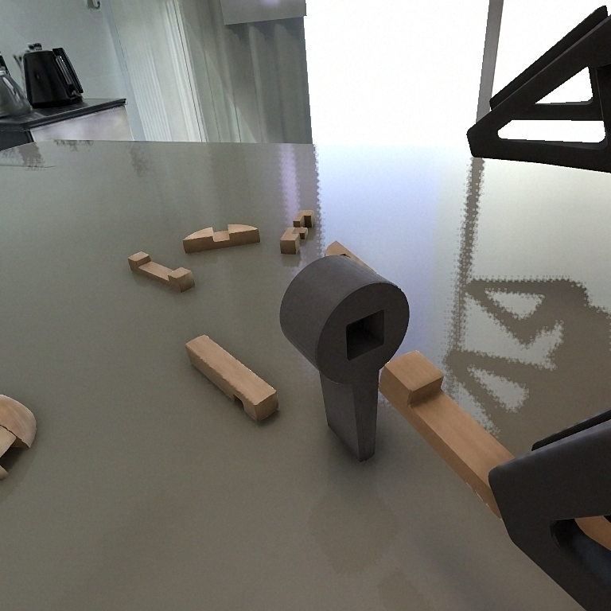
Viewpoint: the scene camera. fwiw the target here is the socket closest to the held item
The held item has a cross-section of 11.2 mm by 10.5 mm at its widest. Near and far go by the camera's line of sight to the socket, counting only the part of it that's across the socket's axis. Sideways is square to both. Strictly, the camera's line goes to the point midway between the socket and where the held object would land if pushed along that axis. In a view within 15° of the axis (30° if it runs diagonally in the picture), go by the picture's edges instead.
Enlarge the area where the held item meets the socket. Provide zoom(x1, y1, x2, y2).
zoom(290, 200, 570, 480)
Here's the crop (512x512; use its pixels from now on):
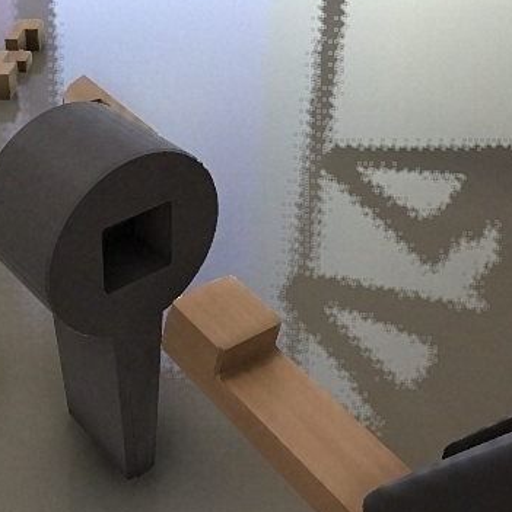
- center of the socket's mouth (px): (138, 248)
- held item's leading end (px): (190, 306)
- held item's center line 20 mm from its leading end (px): (291, 404)
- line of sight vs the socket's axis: 50 degrees
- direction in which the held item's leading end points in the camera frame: [-0.52, -0.54, 0.67]
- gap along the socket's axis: 15.8 mm
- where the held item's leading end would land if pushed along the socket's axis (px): (125, 254)
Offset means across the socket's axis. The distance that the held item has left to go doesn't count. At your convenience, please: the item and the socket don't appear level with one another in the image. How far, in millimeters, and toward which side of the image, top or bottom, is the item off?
Toward the bottom, 2.0 mm
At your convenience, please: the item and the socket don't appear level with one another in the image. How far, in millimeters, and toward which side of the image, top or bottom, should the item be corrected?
Toward the top, 2.0 mm
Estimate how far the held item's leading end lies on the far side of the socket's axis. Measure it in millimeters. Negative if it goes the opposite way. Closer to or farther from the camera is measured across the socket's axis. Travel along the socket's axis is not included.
-1.5
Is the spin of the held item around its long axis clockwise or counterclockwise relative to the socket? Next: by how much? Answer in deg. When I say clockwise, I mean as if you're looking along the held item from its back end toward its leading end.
3 degrees clockwise
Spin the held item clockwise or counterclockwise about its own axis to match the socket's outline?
counterclockwise
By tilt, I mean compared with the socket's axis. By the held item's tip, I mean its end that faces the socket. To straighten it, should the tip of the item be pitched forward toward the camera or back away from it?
The tip should be pitched back away from the camera.
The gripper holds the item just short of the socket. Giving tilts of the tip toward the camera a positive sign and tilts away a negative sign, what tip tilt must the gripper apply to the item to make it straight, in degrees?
-6°
